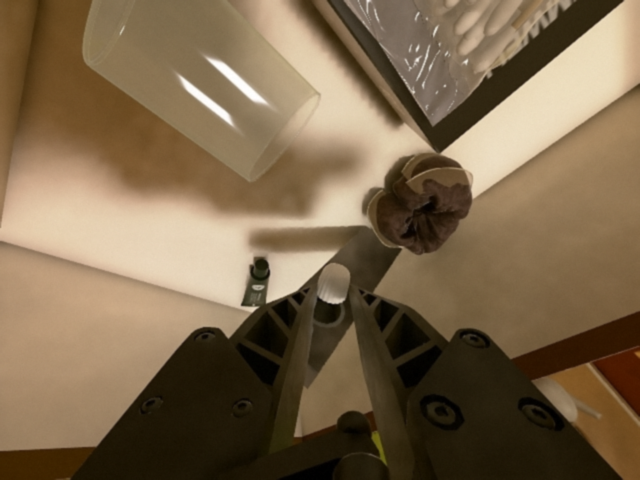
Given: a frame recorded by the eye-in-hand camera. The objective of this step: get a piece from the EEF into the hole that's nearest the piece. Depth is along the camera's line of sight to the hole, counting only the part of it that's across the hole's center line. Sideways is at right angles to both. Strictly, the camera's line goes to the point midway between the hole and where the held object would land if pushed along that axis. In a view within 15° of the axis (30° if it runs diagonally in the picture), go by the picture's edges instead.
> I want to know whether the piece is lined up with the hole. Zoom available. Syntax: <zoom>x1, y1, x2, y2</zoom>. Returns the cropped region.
<zoom>270, 240, 370, 340</zoom>
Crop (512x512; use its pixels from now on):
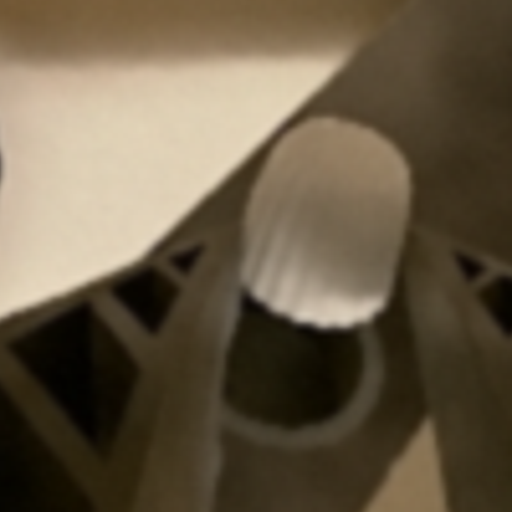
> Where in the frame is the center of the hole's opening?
(277, 344)
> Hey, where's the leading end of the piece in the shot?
(312, 268)
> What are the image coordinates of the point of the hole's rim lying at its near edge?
(241, 415)
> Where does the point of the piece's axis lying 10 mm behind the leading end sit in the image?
(336, 185)
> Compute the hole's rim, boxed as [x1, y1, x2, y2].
[190, 268, 363, 428]
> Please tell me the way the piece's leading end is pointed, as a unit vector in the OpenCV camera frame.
[-0.21, 0.86, 0.47]
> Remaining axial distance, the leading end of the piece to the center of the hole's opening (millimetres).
12.6 mm
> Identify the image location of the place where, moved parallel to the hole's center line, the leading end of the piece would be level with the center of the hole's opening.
(275, 339)
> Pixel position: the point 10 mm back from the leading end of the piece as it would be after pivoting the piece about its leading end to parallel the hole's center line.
(344, 204)
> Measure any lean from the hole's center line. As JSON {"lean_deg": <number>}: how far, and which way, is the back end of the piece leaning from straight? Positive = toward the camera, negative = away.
{"lean_deg": -11}
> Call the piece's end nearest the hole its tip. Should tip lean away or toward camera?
away
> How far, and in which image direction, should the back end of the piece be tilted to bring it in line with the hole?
8° to the right
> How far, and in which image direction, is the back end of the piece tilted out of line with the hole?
8° to the left
